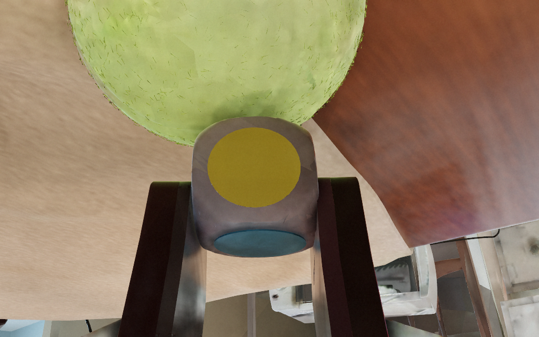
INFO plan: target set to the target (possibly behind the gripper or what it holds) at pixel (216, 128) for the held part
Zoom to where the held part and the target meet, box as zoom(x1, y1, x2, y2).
zoom(90, 40, 380, 330)
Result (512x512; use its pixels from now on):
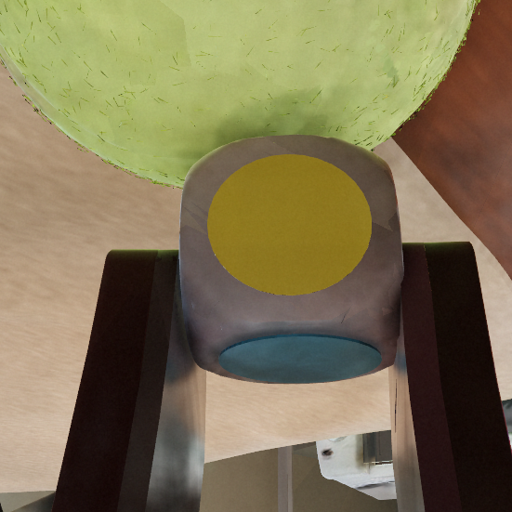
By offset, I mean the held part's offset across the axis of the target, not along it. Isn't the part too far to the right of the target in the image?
Yes
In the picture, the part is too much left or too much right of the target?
Too much right
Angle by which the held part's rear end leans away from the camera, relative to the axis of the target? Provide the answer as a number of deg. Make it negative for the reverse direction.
1
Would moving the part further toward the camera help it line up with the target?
No
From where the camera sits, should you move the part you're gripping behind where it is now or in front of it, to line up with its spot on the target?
Behind
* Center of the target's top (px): [223, 155]
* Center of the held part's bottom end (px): [291, 180]
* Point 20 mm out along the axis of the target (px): [218, 323]
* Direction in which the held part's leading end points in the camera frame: [-0.03, -0.89, 0.45]
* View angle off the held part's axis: 60 degrees
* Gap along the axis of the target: 5.9 mm
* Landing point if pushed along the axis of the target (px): [290, 133]
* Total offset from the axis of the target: 8.6 mm
